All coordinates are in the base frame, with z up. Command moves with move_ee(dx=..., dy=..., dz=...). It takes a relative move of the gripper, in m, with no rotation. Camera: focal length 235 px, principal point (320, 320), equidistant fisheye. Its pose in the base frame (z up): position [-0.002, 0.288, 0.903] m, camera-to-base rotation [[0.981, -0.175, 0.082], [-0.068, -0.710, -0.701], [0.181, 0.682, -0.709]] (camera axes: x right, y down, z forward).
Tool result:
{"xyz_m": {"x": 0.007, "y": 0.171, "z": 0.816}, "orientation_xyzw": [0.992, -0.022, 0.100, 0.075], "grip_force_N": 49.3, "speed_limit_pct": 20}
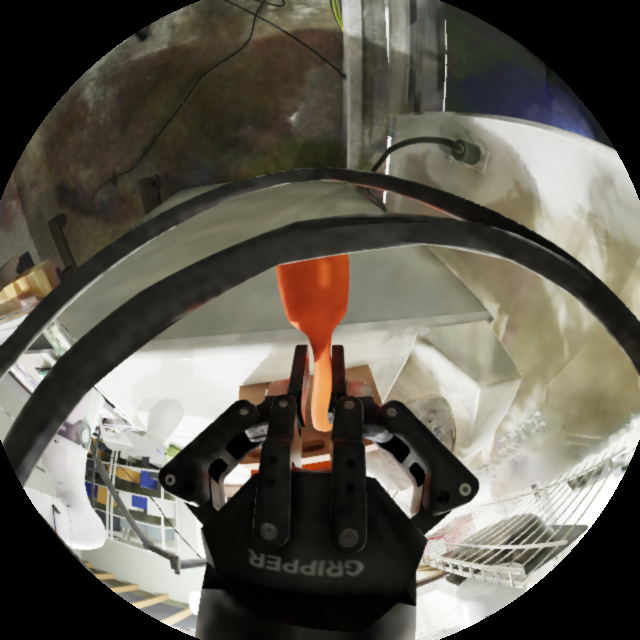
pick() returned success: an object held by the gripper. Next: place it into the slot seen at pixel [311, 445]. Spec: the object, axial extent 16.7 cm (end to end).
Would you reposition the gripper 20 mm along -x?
move_ee(dx=-0.020, dy=0.000, dz=0.000)

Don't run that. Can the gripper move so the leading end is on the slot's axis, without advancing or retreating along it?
move_ee(dx=-0.017, dy=0.000, dz=0.010)

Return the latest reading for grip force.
49.3 N
